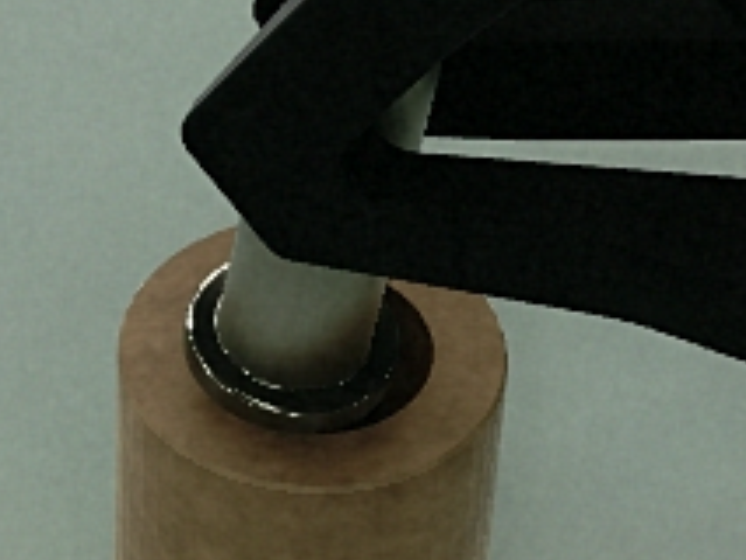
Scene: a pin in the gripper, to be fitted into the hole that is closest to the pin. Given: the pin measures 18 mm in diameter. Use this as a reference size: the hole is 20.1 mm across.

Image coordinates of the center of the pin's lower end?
(289, 352)
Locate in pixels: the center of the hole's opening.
(313, 347)
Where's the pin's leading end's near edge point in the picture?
(283, 436)
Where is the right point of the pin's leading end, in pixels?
(395, 366)
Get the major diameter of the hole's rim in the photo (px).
240 px
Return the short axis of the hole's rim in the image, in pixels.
168 px
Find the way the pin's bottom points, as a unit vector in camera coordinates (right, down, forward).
[-0.23, 0.62, 0.75]
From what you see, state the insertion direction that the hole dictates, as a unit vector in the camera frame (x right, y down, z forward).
[-0.11, 0.70, 0.70]
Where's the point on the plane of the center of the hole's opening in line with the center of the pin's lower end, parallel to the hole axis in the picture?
(288, 364)
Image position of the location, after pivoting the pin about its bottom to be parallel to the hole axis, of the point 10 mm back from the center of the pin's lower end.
(293, 266)
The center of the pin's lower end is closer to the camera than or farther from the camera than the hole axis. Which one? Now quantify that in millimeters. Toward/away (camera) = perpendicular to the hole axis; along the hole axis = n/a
closer, 2.2 mm
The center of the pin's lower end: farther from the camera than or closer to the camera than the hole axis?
closer
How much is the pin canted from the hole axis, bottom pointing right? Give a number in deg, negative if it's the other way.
-7
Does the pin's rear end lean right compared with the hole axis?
yes
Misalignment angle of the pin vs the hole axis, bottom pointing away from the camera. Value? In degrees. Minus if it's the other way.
5
